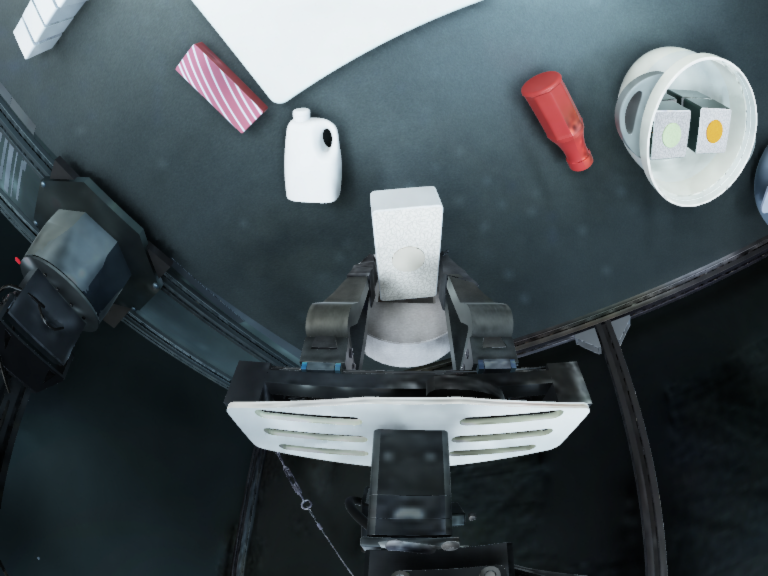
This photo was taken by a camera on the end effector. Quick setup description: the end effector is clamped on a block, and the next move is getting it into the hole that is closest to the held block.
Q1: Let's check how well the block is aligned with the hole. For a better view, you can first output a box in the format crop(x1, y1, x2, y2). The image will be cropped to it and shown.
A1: crop(300, 140, 490, 330)
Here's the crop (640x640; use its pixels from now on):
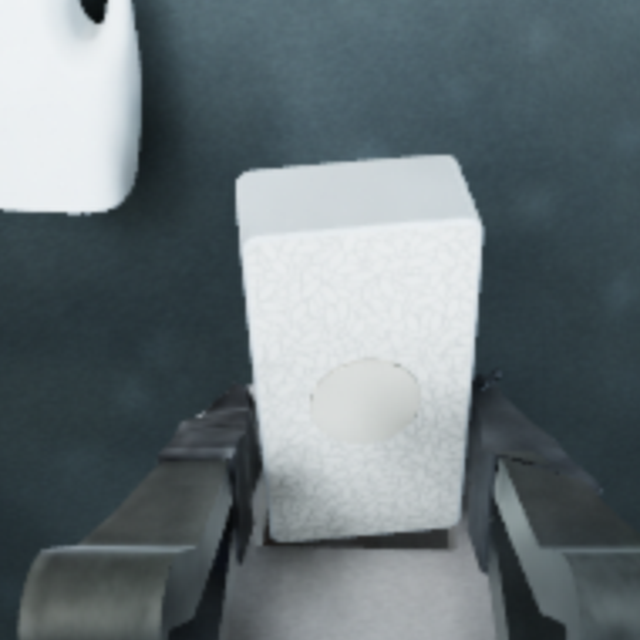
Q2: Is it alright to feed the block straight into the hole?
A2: No. Twist the block 8 degrees clockwise, as seen from its rear end. Then guide it straight in.
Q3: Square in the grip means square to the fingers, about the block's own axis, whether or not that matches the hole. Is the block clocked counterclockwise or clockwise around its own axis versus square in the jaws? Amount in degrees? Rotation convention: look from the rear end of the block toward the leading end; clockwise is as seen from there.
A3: 7 degrees counterclockwise
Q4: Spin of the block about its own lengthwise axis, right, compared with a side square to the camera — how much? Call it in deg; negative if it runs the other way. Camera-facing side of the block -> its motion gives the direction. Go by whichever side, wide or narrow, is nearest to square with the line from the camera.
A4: +7
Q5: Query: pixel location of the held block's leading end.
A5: (359,498)
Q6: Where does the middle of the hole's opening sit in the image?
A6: (356,504)
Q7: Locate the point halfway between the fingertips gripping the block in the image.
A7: (361,410)
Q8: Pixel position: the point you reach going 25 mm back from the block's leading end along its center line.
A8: (359,404)
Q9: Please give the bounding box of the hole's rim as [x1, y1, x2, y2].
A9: [254, 461, 456, 550]
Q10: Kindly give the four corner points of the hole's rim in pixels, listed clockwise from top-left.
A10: (263,461), (452,465), (456,550), (254,545)
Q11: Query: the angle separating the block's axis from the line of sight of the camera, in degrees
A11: 43
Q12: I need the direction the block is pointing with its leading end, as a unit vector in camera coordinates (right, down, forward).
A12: [0.05, 0.68, 0.73]
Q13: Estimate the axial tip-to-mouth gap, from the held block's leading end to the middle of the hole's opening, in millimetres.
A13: 1.8
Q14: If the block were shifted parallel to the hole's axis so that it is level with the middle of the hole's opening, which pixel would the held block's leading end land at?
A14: (359,504)
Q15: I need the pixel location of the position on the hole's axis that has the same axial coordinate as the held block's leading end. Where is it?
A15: (357,498)
